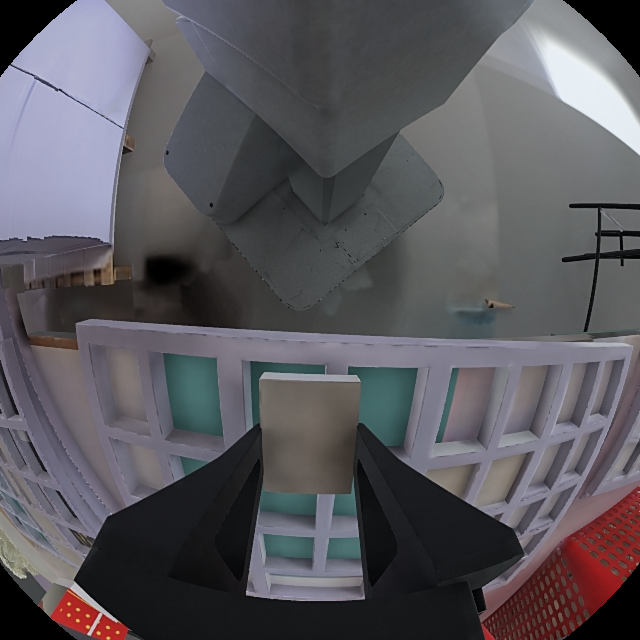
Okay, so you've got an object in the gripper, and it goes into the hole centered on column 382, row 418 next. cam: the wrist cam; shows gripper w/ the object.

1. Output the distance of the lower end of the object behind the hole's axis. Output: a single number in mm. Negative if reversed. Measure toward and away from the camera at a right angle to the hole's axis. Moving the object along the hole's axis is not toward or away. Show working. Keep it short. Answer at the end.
Leading end at (309, 432), hole at (382, 418)
Gap along the axis ≈ 21.9 mm
Pushed straight in, it lands at (310, 408)
Its miss has a component of 23.1 px toward the viewer
Scale that way ≈ 1.71 px/mm
Offset = 23.1 / 1.71 = 13.5 mm
Final answer: -13.5
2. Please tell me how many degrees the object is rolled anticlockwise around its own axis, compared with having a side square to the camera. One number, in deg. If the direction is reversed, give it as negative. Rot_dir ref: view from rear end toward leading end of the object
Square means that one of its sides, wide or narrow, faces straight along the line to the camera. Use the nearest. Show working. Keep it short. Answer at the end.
Across its leading end, its midline runs from (264, 430) to (353, 433)
Square to the camera, that would run from (264, 429) to (353, 434)
So it's rolled about 1° anticlockwise
Final answer: 1
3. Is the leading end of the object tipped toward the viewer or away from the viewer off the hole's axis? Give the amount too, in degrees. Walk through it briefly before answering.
Leading end at (309, 432)
10 mm back along its center line: (308, 444)
If it were straight, that would be at (308, 446)
The difference has a component of 2.1 px toward the viewer
At about 2.06 px/mm, that's 2.1 / 2.06 = 1.0 mm
Its rear end leans asin(1.0 / 10) = 6° that way, so its leading end points away from the viewer
Final answer: Away, 6 degrees
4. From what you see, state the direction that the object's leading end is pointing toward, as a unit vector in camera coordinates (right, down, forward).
[-0.01, -0.07, 1.00]
